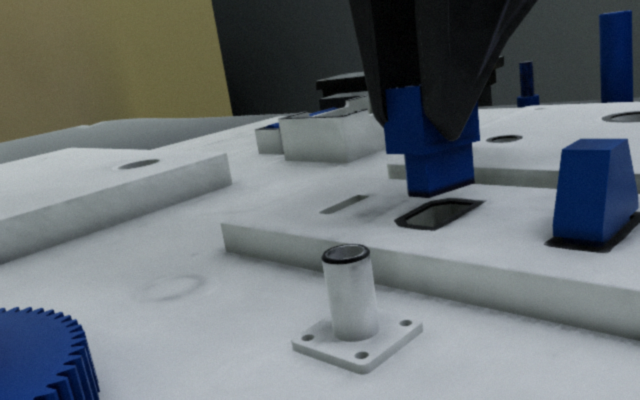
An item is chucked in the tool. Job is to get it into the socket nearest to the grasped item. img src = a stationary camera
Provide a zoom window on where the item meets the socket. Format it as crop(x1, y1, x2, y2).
crop(350, 100, 500, 250)
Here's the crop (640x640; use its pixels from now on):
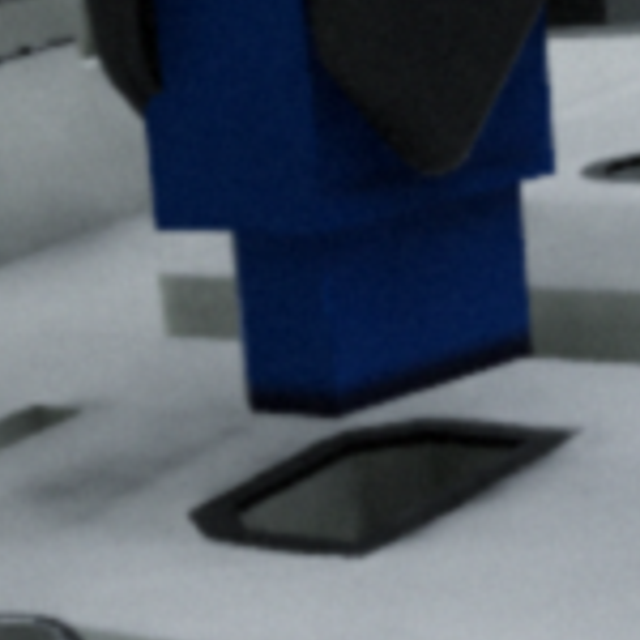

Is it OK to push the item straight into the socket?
No. Tilt the item's upper end 4° toward the camera, pivoting on its leading end. Turn it 5° counterclockwise, as seen from its upper end. Shift the item 1 mm left and 2 mm toward the camera. Then guide it straight in.
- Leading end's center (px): (373, 381)
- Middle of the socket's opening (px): (367, 480)
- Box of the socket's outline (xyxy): [234, 431, 520, 541]
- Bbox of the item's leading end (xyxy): [246, 351, 521, 418]
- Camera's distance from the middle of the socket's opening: 14.5 cm
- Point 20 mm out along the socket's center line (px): (330, 127)
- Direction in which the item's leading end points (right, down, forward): [0.12, 0.98, 0.19]
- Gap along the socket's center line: 5 mm
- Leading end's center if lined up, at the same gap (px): (358, 391)
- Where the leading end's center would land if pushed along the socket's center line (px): (382, 469)
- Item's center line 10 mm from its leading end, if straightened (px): (355, 206)
